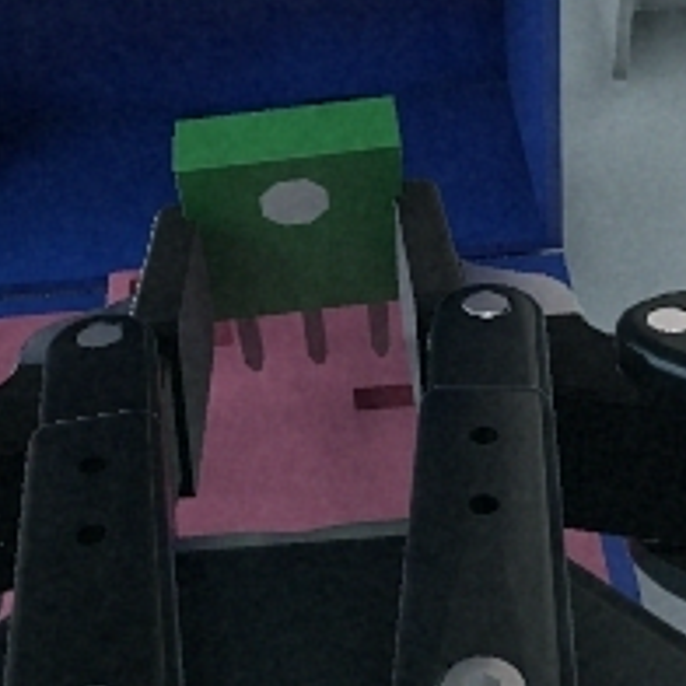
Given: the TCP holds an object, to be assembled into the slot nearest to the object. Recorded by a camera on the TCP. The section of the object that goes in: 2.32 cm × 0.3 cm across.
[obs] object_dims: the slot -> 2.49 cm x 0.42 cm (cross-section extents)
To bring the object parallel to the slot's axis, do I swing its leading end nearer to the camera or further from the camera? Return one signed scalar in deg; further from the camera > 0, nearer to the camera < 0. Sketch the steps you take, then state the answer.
If it were straight, the object would be seen about 32° from end-on
It's seen about 32° from end-on
Its rear end leans 32 - 32 = 0°
Answer: 0
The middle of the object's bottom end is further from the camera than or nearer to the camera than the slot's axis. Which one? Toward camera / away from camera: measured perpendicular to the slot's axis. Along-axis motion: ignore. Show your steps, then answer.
Leading end at (319, 361), slot at (430, 393)
Gap along the axis ≈ 8.0 mm
Pushed straight in, it lands at (324, 389)
Its miss has a component of 16.3 px further from the camera
Scale that way ≈ 5.78 px/mm
Offset = 16.3 / 5.78 = 2.8 mm
Answer: Further
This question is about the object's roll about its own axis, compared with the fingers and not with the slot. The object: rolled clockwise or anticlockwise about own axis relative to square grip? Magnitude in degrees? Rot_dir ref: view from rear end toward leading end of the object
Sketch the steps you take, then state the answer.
Across its leading end, its midline runs from (251, 369) to (387, 353)
Square in the fingers, that would run from (251, 367) to (387, 355)
So it's rolled about 2° anticlockwise
Answer: Anticlockwise, 2°
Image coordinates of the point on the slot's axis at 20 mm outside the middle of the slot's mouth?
(425, 321)
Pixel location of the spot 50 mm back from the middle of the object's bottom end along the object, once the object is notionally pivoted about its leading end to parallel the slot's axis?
(285, 155)
